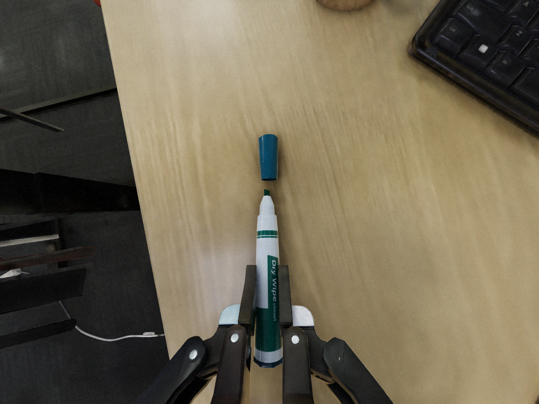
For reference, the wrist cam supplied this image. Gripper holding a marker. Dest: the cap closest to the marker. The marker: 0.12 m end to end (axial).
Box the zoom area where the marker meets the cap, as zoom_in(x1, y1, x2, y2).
zoom_in(210, 140, 310, 240)
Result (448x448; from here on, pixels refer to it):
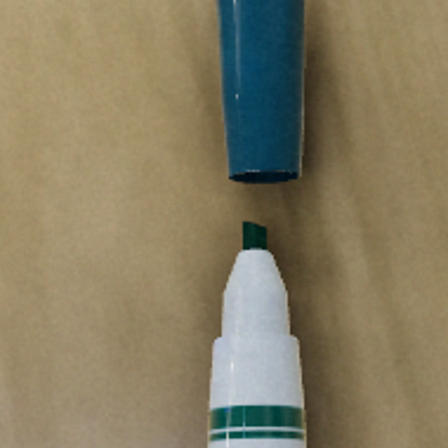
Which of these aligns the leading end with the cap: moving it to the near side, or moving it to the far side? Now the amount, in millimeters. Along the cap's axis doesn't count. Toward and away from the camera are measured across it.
Can't tell exactly from this view: probably between 7.0 mm to the near side and 4.0 mm to the far side. I'd look again from closer, or from another side.
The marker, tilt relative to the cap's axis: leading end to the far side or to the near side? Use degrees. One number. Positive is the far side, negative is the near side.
+15
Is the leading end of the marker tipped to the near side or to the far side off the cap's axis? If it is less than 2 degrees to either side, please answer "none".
Far side
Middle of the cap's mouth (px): (264, 177)
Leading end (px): (252, 219)
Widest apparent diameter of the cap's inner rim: 68 px
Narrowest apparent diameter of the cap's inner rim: 13 px
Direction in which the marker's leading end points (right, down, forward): [-0.01, -0.95, 0.30]
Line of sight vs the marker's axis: 68 degrees
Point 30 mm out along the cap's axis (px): (268, 335)
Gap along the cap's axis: 7.4 mm
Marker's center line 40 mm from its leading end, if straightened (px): (257, 425)
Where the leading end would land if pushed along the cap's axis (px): (251, 182)
